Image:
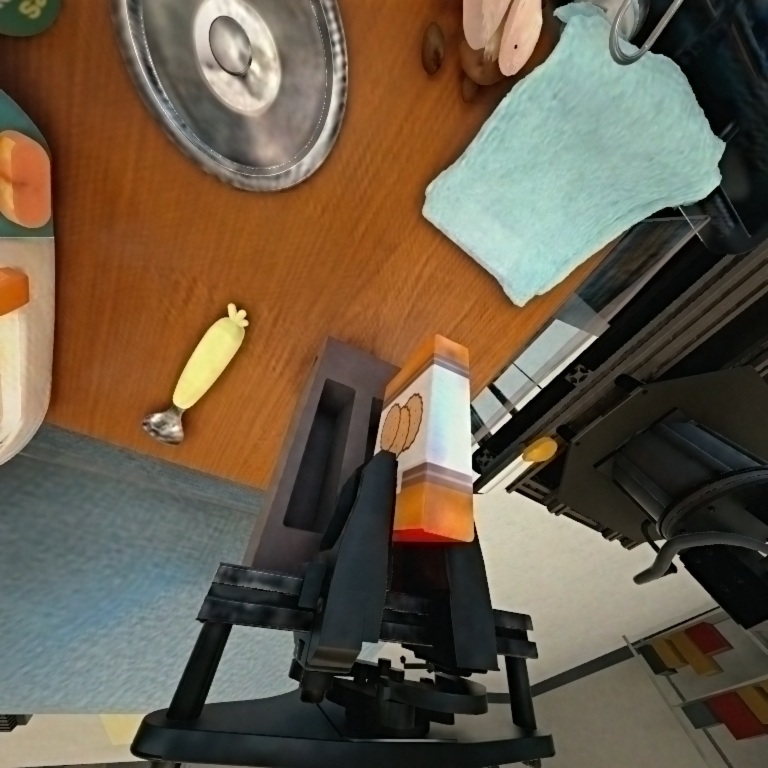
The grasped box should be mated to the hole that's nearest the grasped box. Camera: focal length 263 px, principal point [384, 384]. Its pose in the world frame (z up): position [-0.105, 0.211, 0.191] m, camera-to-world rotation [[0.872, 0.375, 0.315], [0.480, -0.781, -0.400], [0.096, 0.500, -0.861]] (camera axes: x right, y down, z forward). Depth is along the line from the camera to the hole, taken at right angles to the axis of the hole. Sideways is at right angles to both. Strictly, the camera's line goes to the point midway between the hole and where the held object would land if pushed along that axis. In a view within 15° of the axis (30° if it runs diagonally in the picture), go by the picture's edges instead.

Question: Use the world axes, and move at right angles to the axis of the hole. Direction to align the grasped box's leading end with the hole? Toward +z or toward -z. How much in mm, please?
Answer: 1.3 mm +z

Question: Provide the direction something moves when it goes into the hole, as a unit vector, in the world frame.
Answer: [0.00, -0.94, -0.34]

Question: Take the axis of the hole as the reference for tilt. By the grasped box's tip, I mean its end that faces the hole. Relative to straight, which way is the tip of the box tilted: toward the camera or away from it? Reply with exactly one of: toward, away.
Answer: away

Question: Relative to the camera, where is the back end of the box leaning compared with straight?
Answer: Toward the camera

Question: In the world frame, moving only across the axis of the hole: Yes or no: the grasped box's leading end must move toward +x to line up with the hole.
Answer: no

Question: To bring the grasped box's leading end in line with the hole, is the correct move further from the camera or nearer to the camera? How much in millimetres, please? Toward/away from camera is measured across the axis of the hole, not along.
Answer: 1.9 mm nearer

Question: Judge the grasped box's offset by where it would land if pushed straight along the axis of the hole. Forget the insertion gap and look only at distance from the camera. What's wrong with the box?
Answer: Too far from the camera.

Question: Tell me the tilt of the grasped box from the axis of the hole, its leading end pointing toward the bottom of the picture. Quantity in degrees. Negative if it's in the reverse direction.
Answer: -3.3

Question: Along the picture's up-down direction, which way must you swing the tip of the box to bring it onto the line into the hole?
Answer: Downward

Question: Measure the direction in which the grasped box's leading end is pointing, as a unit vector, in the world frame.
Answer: [0.06, -0.87, -0.48]

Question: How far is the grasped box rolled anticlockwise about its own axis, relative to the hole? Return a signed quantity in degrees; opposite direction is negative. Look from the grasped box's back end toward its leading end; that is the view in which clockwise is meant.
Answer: -1.1

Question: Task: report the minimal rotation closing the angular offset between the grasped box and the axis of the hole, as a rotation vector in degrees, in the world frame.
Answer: [-9, 1, -3]
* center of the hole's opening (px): [381, 459]
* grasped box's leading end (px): [390, 452]
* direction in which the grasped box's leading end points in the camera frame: [-0.41, 0.46, 0.78]
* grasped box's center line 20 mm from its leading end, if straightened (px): [413, 434]
